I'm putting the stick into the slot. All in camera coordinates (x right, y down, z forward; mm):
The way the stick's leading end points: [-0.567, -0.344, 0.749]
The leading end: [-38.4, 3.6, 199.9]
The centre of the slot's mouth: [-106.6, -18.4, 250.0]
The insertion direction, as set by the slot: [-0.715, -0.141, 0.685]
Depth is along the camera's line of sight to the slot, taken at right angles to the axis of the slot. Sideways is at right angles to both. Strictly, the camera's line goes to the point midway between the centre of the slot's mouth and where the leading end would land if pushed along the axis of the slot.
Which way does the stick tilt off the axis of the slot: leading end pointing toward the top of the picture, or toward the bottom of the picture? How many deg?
up, 14 degrees

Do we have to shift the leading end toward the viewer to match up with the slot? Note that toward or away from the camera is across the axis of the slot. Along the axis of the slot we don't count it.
yes

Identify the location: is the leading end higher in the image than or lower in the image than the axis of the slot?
lower

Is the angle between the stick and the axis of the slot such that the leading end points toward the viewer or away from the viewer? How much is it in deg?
away, 6 degrees
